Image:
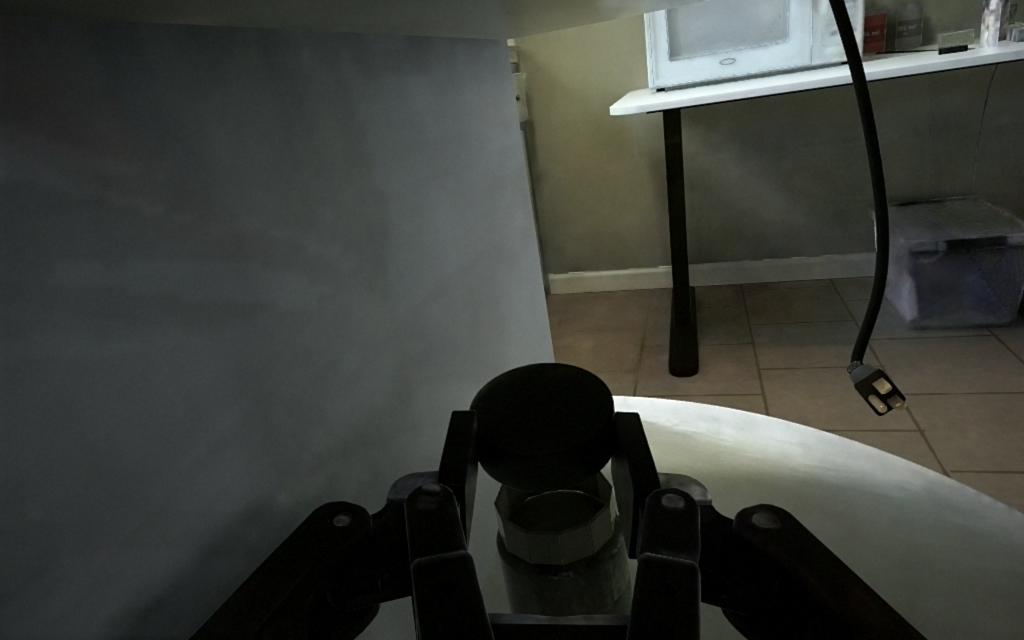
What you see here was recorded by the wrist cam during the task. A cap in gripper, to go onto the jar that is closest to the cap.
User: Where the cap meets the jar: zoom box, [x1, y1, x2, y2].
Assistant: [400, 320, 650, 570]
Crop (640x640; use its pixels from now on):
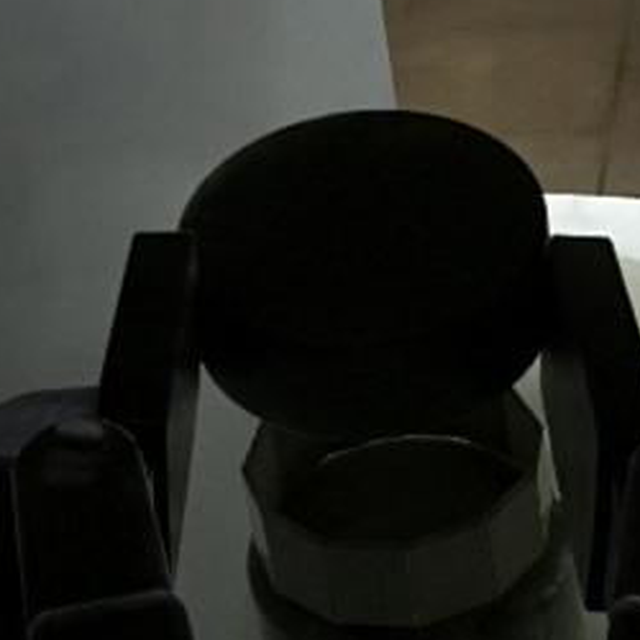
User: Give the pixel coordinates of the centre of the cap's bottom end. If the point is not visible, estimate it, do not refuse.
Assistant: (372,307)
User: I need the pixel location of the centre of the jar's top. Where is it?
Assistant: (391,448)
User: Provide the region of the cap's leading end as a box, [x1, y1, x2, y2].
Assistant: [195, 193, 555, 445]
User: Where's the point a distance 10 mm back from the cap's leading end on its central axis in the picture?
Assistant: (361,245)
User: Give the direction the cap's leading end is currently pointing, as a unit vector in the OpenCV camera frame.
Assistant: [0.15, 0.84, 0.53]
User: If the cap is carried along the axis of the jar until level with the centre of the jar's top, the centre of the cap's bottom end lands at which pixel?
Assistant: (394,448)
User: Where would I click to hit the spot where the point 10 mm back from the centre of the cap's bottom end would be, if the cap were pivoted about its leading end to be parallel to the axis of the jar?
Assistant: (361,236)
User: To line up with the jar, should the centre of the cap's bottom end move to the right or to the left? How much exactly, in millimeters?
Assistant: 0 mm
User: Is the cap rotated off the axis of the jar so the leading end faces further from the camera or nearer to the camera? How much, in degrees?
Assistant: 11 degrees further
